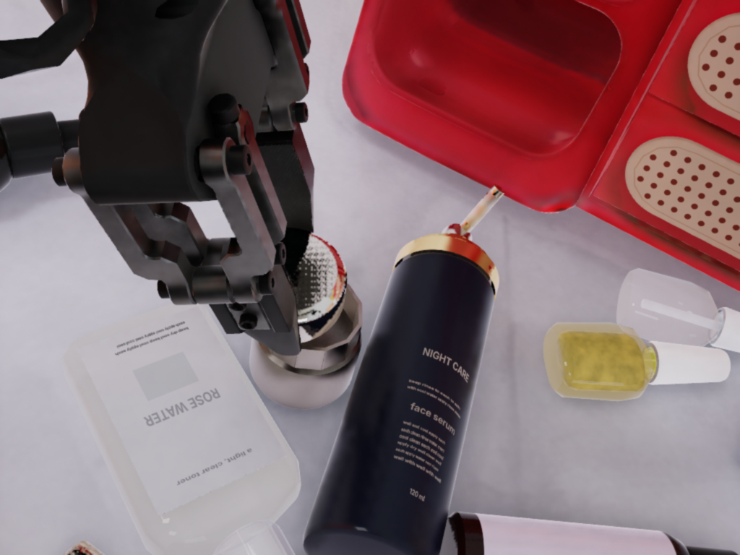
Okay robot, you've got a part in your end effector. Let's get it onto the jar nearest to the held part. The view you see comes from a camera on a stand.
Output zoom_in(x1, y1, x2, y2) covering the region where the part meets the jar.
zoom_in(160, 220, 410, 470)
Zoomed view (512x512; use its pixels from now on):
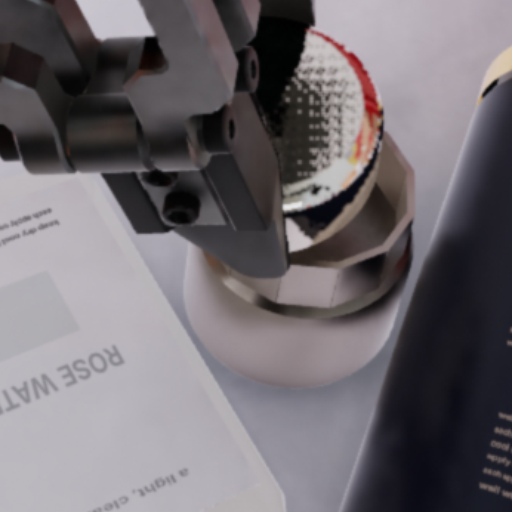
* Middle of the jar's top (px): (314, 182)
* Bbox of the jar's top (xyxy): [210, 102, 415, 269]
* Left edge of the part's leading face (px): (144, 133)
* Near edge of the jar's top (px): (299, 267)
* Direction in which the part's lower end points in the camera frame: [-0.10, 0.55, 0.83]
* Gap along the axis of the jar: 5.1 mm
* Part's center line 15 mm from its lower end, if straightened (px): (271, 94)
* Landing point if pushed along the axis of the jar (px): (258, 169)
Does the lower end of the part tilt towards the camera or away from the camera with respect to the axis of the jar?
Away
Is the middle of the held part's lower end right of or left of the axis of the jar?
Left
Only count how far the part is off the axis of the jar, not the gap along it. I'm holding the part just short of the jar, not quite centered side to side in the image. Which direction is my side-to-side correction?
Rightward.
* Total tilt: 8°
